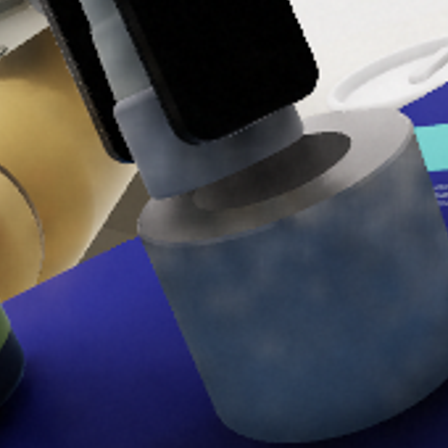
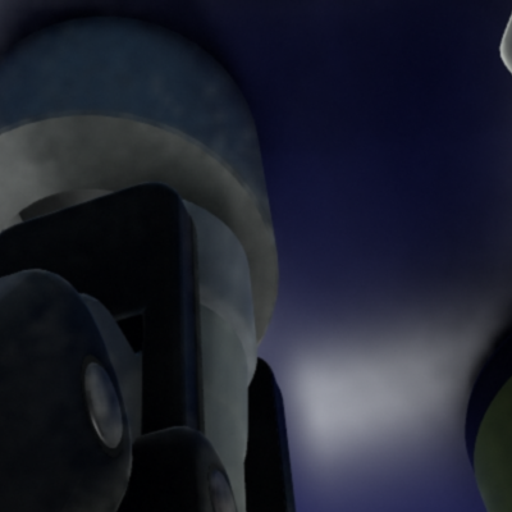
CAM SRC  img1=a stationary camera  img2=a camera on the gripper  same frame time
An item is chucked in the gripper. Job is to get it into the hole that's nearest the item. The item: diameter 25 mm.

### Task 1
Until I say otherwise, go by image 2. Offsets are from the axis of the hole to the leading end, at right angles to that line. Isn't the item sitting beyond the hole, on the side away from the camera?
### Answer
No

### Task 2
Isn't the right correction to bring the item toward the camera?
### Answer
No

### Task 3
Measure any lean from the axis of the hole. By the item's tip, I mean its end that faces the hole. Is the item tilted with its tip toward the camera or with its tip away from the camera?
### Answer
It's tilted 9.8° with its tip toward the camera.

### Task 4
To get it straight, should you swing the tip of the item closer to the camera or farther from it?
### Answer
farther

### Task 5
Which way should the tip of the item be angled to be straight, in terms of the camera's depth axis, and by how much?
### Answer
Away from the camera, 9.8°

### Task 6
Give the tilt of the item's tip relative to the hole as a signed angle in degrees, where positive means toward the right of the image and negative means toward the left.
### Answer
-1.7°

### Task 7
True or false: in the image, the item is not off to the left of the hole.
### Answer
True

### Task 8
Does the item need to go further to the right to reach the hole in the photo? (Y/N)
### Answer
N

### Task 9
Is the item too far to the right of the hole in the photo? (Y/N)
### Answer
Y
